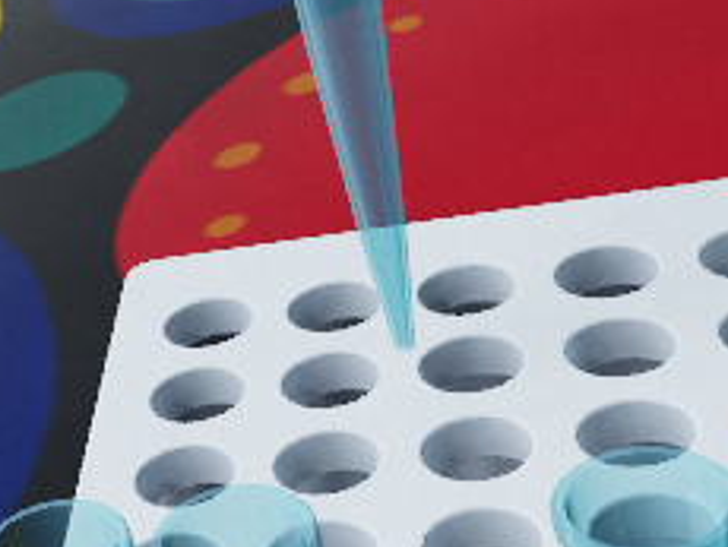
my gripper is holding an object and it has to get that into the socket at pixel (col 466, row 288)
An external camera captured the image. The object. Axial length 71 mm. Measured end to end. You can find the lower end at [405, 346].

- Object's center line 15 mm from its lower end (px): [372, 176]
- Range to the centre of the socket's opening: 16.3 cm
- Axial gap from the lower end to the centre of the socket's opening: 2 mm
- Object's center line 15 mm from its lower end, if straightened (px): [363, 179]
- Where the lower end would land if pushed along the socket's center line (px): [409, 365]

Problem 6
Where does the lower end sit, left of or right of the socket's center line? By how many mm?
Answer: Left, 6 mm

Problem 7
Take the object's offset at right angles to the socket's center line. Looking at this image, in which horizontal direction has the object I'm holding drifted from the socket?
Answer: To the left.

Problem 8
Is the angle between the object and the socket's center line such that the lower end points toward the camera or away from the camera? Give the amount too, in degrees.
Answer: Toward, 1 degree

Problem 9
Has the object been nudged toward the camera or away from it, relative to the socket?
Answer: Toward it

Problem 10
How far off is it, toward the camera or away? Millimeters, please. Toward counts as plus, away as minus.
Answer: +10 mm

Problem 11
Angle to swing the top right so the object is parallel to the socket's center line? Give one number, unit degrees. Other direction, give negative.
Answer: -2

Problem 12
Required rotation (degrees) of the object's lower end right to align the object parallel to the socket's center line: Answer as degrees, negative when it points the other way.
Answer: 2
